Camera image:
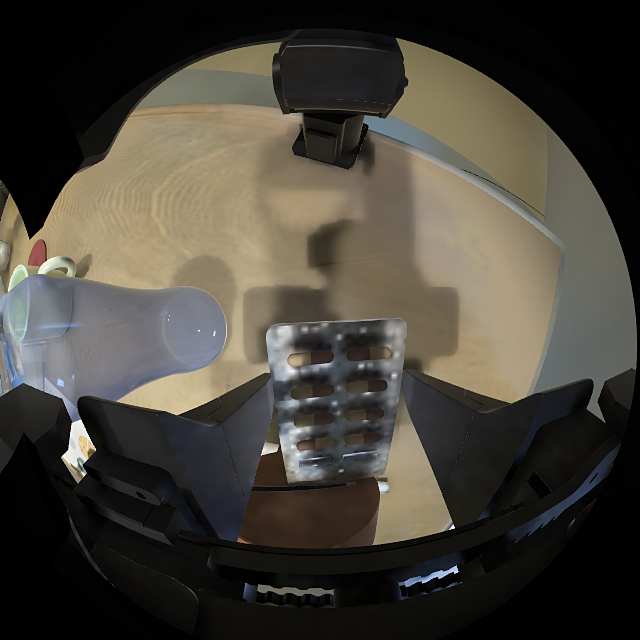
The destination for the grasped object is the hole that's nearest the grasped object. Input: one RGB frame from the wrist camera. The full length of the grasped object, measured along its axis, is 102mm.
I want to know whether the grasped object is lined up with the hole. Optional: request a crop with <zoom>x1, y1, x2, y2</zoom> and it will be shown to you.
<zoom>190, 260, 470, 540</zoom>
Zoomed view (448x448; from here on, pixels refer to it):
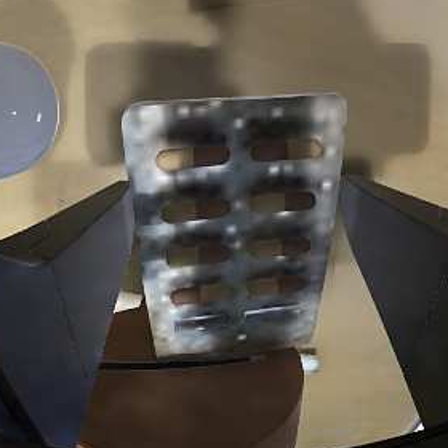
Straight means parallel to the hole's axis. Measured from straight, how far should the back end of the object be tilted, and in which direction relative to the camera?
15°, away from the camera
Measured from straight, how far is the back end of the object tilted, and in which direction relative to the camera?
15°, toward the camera
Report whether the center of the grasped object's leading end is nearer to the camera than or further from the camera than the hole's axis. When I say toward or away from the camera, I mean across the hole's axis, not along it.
further
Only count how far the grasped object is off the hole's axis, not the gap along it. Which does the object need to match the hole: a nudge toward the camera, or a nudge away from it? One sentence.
It needs a nudge toward the camera.
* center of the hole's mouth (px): (170, 366)
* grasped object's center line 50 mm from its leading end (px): (238, 260)
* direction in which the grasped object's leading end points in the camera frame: [0.03, 0.95, 0.30]
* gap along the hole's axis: 2 mm
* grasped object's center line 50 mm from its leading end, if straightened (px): (234, 239)
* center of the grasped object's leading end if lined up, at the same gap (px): (170, 362)
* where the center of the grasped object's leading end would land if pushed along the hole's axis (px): (236, 358)
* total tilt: 15°
